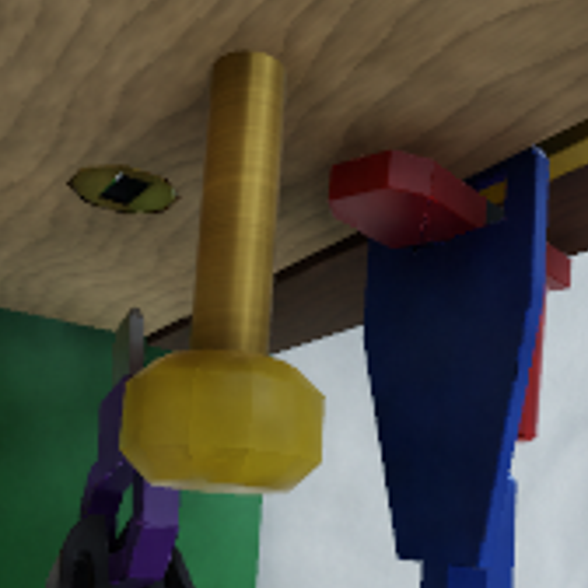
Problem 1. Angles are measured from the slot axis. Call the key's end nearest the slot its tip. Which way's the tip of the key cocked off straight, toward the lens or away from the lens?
Away

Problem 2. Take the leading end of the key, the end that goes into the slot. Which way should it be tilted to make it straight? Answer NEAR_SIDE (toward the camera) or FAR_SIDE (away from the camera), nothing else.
NEAR_SIDE

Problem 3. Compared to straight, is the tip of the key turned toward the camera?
No

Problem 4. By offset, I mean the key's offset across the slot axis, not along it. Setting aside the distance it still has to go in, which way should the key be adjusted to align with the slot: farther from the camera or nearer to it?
Nearer

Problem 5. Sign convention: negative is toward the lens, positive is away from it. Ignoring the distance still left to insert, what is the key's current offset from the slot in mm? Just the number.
6.4

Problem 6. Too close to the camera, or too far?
Too far.

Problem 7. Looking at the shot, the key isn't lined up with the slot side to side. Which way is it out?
Right

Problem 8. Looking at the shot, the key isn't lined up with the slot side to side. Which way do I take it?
Left

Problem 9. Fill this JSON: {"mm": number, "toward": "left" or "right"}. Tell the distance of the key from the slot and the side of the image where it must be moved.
{"mm": 3.4, "toward": "left"}

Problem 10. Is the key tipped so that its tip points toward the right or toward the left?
Its tip points toward the left.

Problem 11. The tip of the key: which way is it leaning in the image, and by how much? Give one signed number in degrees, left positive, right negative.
4°

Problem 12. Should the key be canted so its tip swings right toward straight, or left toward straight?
Right
